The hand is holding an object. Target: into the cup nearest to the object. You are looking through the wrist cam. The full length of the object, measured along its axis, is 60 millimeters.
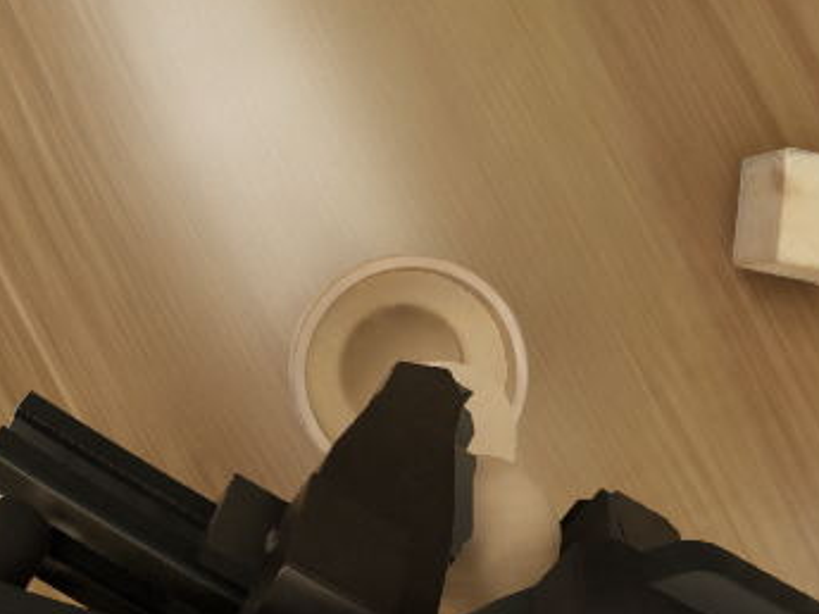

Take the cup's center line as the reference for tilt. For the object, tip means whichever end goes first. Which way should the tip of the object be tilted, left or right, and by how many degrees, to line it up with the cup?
Left, 3 degrees
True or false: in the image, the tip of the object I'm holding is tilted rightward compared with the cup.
True
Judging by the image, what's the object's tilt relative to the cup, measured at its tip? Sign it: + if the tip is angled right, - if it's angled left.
3°
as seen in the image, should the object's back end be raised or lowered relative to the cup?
it should be raised.
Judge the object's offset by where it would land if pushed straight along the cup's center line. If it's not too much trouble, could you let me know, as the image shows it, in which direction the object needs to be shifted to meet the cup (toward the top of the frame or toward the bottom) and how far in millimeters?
Toward the top of the frame, 7.5 mm
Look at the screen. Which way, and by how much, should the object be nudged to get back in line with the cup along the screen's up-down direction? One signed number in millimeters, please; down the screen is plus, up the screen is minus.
-7.5 mm
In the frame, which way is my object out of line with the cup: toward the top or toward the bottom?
bottom
